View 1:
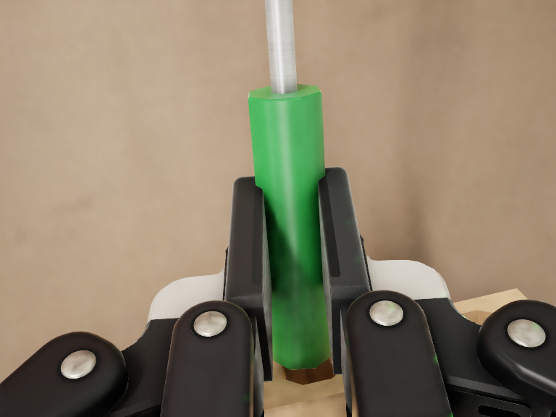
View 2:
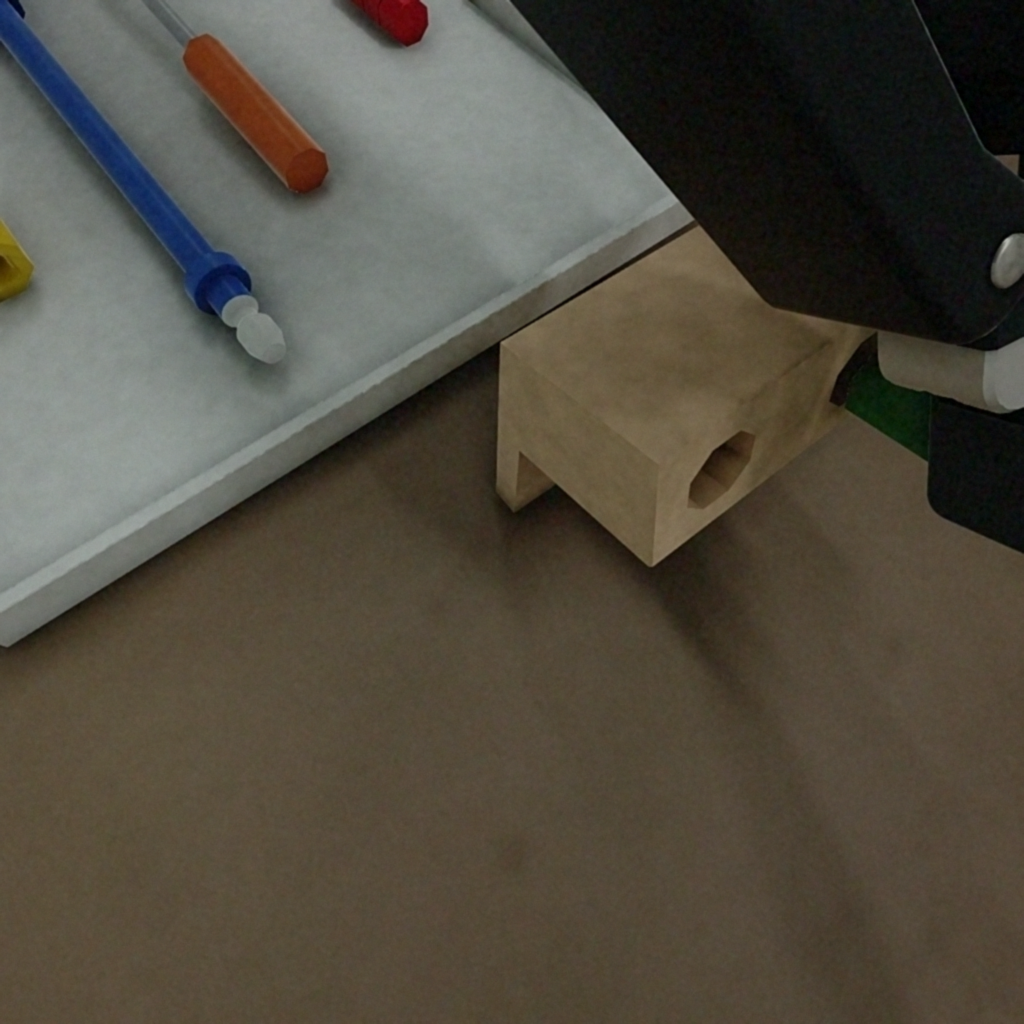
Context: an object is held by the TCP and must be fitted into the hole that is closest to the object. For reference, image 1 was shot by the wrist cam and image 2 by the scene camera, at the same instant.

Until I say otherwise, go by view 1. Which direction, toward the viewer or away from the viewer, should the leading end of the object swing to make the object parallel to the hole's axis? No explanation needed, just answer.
toward
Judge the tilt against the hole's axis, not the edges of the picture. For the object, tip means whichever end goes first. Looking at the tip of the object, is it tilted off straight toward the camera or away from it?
Away
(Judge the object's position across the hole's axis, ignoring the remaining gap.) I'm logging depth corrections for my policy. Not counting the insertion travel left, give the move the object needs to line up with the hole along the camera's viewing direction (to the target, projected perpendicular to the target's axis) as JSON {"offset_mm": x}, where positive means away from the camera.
{"offset_mm": -3}
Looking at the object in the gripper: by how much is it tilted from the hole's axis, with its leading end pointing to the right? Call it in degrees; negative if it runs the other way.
-9
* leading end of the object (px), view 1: (301, 351)
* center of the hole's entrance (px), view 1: (315, 363)
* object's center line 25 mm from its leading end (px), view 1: (294, 253)
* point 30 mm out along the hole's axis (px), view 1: (282, 241)
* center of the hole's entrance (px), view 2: (861, 367)
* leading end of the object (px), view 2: (875, 379)
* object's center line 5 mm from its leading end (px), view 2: (897, 392)
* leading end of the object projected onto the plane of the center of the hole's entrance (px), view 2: (865, 373)
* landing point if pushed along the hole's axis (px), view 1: (303, 359)
